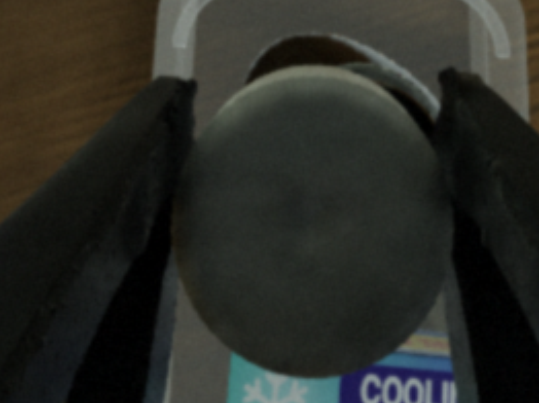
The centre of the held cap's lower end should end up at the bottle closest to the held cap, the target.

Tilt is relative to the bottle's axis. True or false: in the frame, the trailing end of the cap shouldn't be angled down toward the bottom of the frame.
True

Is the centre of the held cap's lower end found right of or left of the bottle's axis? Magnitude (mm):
left, 7.9 mm

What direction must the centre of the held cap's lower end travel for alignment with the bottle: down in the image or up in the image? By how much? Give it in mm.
down, 0.3 mm

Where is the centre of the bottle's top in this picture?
(366, 167)

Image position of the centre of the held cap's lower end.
(312, 190)

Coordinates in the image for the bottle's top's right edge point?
(449, 167)

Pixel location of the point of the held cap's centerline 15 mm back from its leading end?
(312, 223)

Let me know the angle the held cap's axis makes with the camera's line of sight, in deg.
12°

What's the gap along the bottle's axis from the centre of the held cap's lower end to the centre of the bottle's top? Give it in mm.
Can't tell exactly when looking along the axis: probably 15 to 28 mm. A side view would help.

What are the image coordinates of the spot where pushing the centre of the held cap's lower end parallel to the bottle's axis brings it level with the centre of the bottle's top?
(313, 165)

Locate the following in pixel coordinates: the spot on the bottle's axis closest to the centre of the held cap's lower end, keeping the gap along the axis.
(376, 193)
